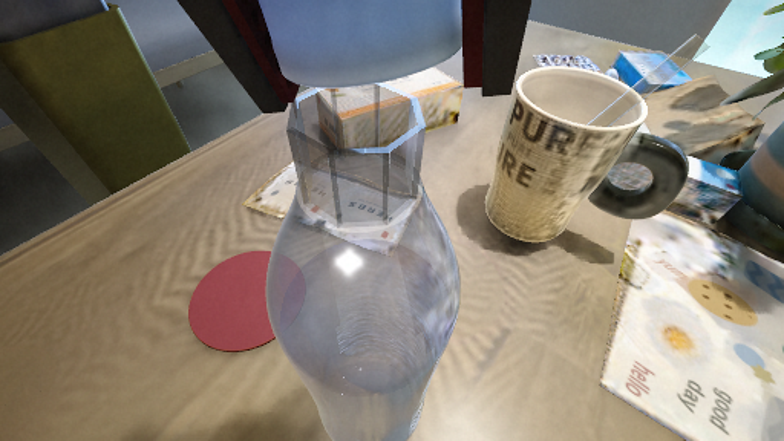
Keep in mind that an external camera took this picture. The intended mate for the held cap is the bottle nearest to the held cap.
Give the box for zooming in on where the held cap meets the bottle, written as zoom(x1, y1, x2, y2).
zoom(160, 0, 480, 320)
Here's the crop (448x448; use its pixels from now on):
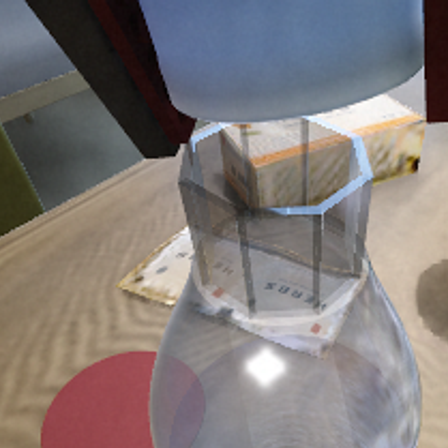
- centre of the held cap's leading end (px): (299, 78)
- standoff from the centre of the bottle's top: 9 mm
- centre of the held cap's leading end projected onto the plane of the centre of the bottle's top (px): (300, 144)
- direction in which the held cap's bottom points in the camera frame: [0.15, 0.75, 0.65]
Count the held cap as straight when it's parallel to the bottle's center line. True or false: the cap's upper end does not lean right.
true
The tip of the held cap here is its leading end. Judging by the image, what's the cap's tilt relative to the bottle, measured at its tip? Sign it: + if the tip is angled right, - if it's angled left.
10°
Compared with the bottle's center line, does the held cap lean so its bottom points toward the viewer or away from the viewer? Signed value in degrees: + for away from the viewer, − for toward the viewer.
-8
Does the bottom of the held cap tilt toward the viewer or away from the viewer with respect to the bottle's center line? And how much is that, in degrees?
toward, 8°
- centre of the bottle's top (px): (276, 157)
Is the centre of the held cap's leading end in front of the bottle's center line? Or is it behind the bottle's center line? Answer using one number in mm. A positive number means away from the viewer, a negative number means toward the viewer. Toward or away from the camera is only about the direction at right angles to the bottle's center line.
3
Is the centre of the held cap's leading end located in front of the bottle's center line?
no
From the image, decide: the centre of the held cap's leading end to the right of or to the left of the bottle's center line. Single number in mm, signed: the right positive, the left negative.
3
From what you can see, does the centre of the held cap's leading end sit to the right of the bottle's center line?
yes
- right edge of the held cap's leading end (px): (426, 54)
